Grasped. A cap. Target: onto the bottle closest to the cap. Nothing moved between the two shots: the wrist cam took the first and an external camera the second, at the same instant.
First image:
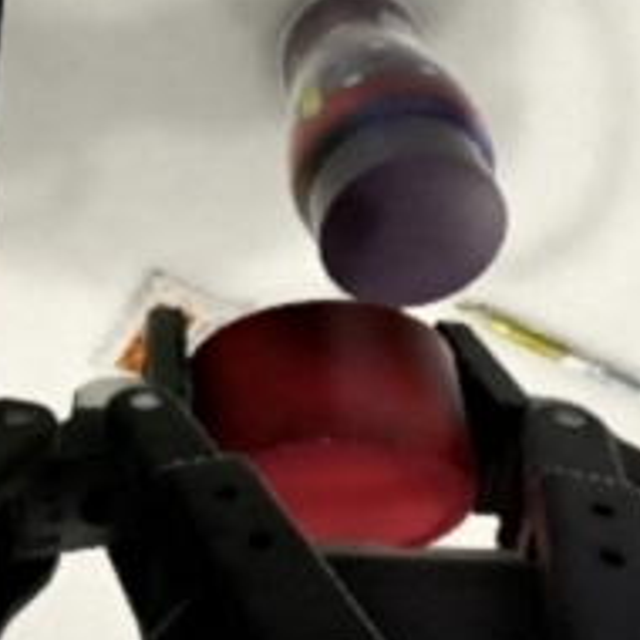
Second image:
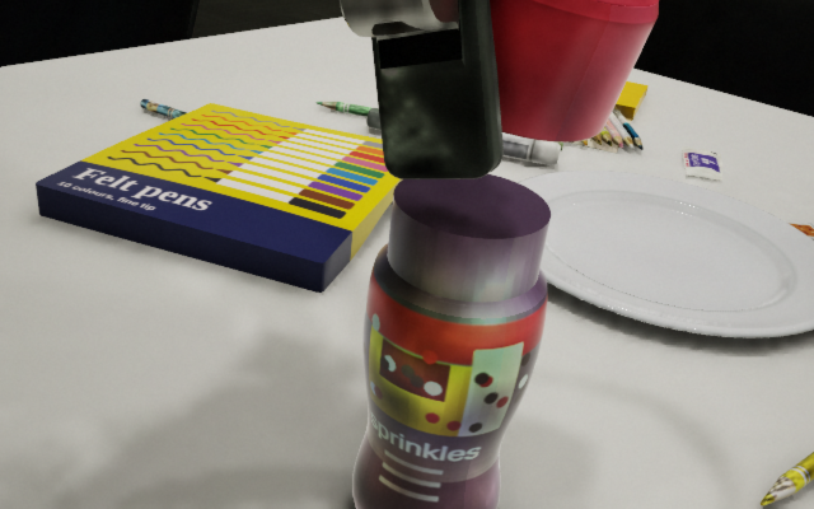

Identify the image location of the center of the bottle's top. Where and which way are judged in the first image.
[411, 237]
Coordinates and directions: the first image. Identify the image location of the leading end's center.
[313, 382]
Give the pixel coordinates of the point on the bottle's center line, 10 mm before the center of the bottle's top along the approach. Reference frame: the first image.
[421, 263]
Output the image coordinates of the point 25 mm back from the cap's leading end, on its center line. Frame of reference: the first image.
[323, 500]
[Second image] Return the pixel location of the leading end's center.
[492, 79]
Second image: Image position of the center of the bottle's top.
[472, 200]
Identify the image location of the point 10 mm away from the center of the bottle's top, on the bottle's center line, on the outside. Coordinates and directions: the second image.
[478, 165]
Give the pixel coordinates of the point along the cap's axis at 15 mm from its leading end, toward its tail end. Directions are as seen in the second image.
[517, 12]
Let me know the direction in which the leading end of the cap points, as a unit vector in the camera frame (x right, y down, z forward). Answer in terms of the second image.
[-0.29, 0.79, 0.54]
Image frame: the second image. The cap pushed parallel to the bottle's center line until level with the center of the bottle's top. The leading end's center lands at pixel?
[465, 245]
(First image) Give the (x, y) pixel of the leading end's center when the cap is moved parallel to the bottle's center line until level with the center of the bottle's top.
[294, 263]
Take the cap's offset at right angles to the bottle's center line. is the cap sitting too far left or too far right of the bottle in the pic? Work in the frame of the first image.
too far left
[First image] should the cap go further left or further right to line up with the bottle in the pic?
further right
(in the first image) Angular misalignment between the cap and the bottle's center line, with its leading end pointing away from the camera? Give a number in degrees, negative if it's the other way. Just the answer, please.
-11
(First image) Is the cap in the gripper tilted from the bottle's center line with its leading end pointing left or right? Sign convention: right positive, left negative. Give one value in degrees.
5
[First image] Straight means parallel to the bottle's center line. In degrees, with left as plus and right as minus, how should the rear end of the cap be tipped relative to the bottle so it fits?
-5°
